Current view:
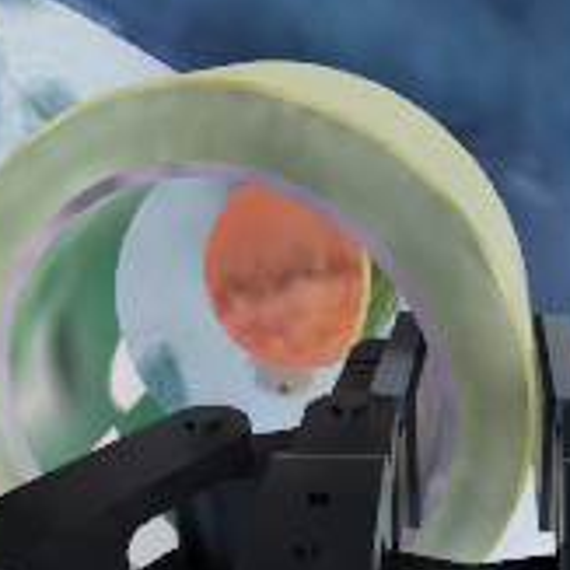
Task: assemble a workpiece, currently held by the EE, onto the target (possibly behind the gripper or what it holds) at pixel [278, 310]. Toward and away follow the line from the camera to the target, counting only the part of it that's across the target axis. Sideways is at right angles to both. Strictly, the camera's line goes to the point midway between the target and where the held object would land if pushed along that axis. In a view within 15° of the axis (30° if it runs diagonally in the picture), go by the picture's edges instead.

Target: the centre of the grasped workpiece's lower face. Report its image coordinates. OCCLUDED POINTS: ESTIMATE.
(278, 314)

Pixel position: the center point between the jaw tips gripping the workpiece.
(483, 380)

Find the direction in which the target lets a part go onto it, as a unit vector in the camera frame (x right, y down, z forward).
[0.01, -0.38, 0.92]

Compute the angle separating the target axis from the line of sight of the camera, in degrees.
29

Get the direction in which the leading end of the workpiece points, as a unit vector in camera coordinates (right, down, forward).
[0.00, -0.27, 0.96]

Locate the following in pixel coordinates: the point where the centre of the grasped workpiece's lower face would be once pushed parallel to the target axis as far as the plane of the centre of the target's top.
(287, 298)

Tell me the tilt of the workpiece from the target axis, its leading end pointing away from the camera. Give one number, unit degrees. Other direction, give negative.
6

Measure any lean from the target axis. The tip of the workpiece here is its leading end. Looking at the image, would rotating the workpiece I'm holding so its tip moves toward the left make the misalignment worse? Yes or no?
No

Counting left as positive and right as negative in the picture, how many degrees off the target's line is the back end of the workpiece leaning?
3°

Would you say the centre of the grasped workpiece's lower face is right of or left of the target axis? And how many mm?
0 mm

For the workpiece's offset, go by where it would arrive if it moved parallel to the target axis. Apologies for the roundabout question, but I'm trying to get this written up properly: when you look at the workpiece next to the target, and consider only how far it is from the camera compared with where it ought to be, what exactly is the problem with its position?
It's too close to the camera

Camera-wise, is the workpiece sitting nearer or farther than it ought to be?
nearer
